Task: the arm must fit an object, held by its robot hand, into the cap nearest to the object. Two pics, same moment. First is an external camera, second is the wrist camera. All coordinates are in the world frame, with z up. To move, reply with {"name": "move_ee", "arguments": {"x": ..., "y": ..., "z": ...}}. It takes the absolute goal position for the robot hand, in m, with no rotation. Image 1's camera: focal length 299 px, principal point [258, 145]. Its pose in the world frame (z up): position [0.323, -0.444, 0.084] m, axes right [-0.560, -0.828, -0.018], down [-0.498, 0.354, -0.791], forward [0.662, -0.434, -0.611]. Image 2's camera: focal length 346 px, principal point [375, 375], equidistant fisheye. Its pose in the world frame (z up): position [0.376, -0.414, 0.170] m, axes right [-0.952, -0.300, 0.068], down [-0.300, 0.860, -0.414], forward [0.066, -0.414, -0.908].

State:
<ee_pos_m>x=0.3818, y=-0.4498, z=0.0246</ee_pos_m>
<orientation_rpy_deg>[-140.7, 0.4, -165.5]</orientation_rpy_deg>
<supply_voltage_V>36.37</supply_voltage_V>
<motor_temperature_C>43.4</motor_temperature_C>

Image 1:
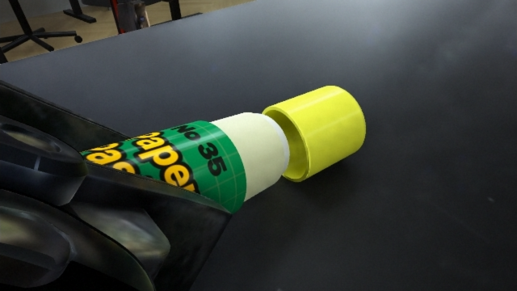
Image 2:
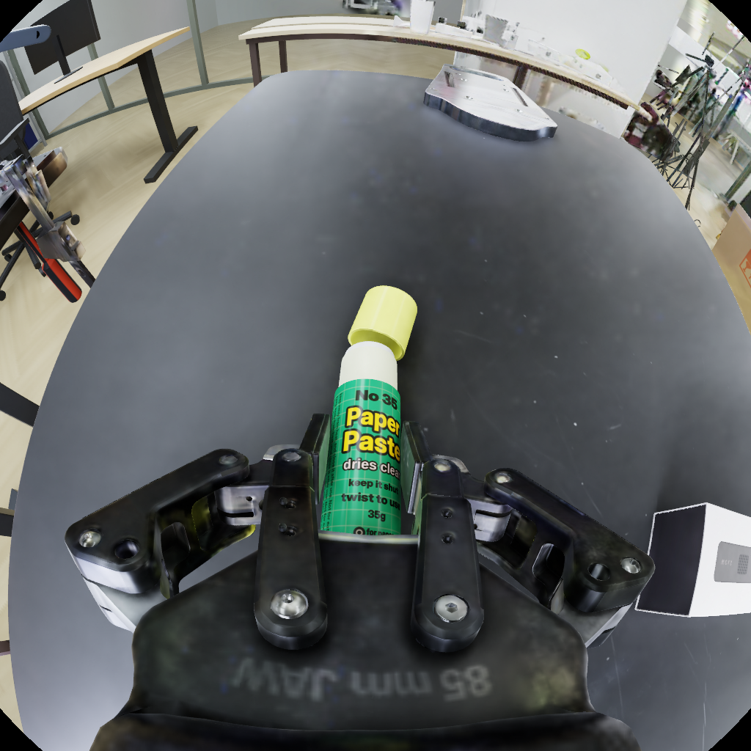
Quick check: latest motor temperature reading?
43.4 C
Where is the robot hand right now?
x=0.3818, y=-0.4498, z=0.0246
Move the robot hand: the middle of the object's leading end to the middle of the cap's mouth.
{"name": "move_ee", "arguments": {"x": 0.3811, "y": -0.4585, "z": 0.0220}}
